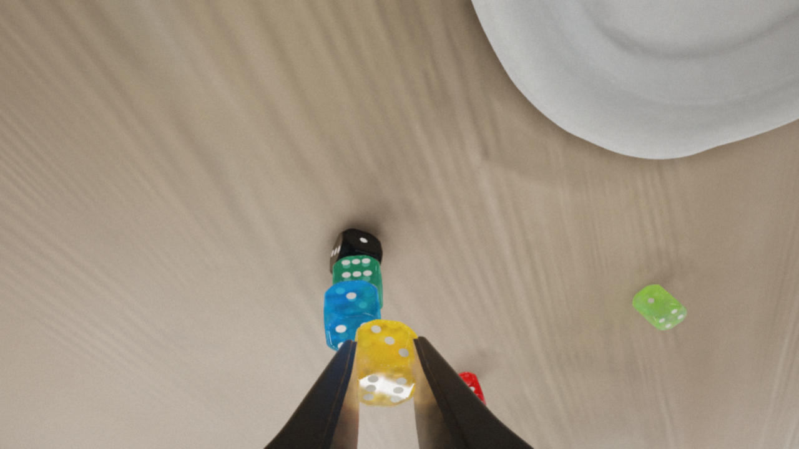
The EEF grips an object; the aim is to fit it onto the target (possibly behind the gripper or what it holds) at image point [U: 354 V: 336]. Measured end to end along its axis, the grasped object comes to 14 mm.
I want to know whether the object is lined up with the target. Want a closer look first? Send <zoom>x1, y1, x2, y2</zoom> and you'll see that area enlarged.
<zoom>320, 210, 530, 420</zoom>
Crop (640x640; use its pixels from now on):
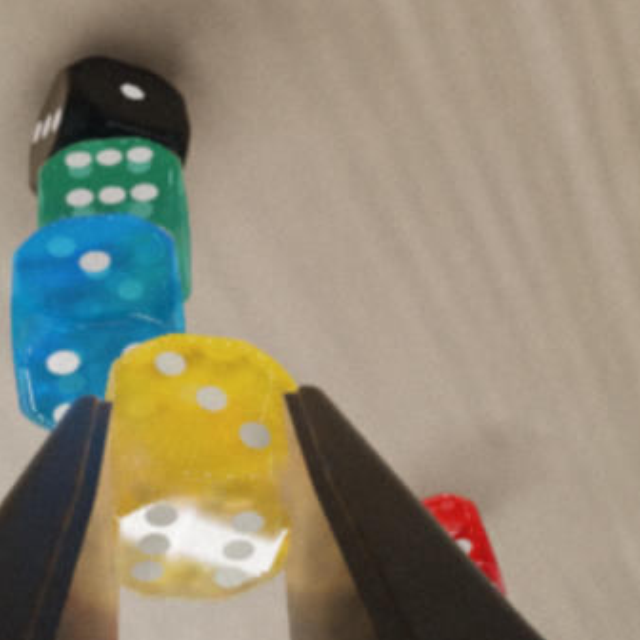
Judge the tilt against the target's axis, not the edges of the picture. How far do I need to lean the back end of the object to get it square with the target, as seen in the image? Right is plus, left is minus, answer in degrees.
5°
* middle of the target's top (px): [103, 385]
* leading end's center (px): [191, 392]
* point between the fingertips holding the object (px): [187, 428]
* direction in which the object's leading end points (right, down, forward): [-0.06, -0.50, 0.86]
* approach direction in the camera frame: [-0.15, -0.51, 0.85]
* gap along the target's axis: 0.22 cm
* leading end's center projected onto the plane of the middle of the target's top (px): [188, 371]
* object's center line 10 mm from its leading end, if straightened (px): [207, 498]
